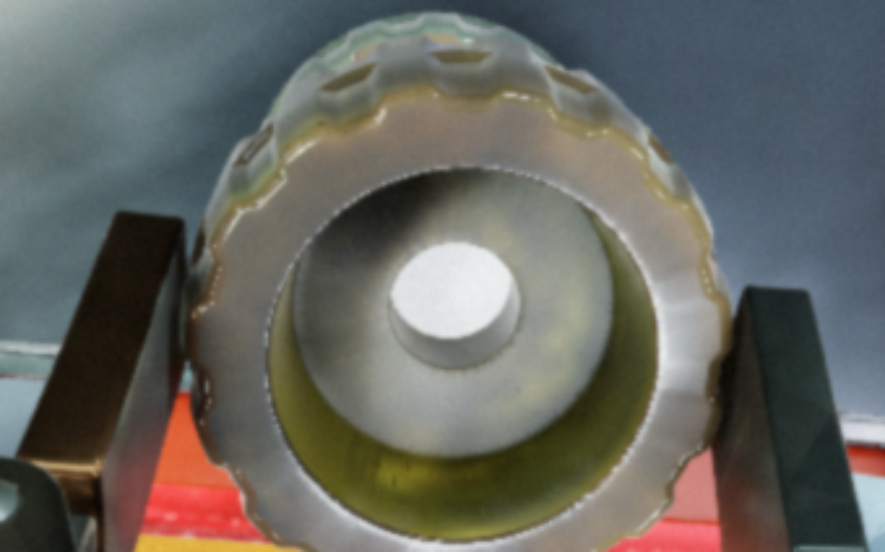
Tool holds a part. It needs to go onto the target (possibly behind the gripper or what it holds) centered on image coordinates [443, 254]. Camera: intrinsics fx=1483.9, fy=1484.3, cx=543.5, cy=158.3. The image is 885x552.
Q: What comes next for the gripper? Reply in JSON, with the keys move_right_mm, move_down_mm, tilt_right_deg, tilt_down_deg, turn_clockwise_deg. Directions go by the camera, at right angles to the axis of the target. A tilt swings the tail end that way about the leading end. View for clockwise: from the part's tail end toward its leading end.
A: {"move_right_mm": -0.6, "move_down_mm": -2.4, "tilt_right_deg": 0, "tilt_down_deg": -4, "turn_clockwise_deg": 0}

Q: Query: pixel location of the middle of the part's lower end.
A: (449, 277)

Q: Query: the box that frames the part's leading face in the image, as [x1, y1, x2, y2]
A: [199, 33, 690, 506]

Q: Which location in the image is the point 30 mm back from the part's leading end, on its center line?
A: (464, 354)

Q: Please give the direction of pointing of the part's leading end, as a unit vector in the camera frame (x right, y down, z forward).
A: [-0.11, -0.19, 0.97]

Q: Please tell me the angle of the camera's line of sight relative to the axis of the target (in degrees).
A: 11 degrees

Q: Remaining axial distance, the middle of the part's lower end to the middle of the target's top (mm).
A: Unclear from nearly end-on: probably 0 to 9 mm. A side view would settle it.

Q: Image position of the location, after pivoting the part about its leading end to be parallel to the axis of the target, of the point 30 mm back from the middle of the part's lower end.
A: (465, 332)

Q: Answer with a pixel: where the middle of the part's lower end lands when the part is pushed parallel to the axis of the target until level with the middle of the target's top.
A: (448, 272)
